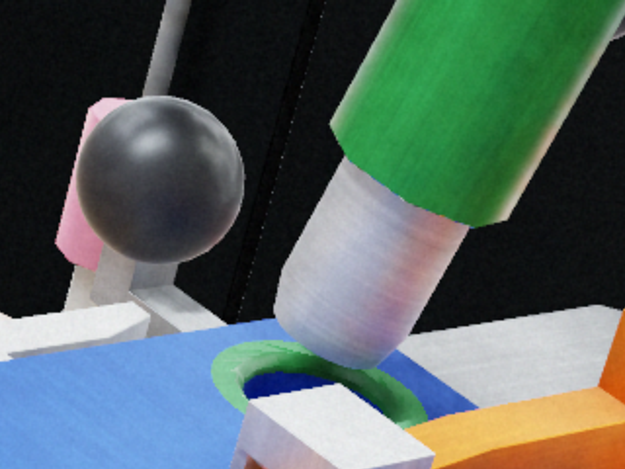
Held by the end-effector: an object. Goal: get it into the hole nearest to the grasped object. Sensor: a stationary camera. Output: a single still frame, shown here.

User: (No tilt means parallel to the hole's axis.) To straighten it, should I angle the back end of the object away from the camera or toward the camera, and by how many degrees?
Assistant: Toward the camera, 3 degrees

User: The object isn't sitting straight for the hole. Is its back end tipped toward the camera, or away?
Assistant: Away

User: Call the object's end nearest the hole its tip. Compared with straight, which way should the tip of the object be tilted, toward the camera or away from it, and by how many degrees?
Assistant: Away from the camera, 3°

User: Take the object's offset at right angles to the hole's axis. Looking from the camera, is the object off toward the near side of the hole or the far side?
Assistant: Far side

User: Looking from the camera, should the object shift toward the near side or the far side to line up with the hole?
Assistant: Near side

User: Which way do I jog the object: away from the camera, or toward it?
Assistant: toward

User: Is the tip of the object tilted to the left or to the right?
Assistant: The tip is tilted to the left.

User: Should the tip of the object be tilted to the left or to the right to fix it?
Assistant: The tip should be tilted to the right.

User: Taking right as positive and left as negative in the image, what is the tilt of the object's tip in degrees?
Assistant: -12°

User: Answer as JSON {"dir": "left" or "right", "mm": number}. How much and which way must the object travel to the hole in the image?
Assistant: {"dir": "right", "mm": 1.3}
